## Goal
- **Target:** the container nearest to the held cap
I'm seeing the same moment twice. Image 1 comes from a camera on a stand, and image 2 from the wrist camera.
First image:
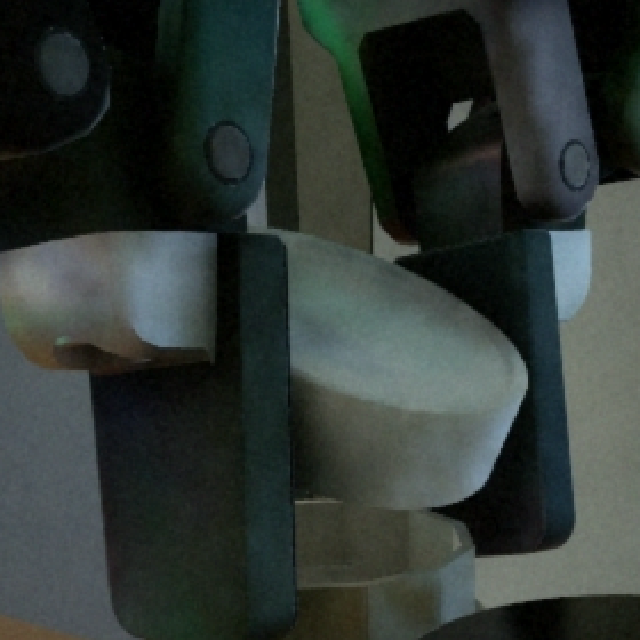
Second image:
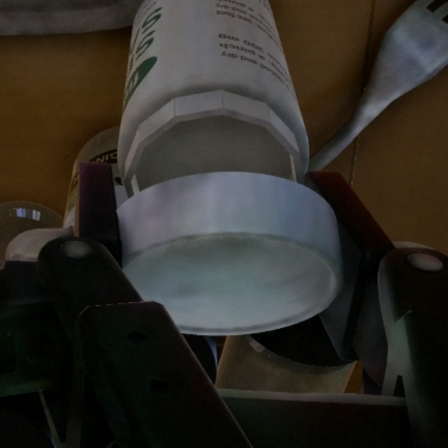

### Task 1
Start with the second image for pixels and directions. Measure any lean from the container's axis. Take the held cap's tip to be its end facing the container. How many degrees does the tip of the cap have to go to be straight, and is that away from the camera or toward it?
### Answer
25°, away from the camera
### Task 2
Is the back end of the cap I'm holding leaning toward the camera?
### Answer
No.
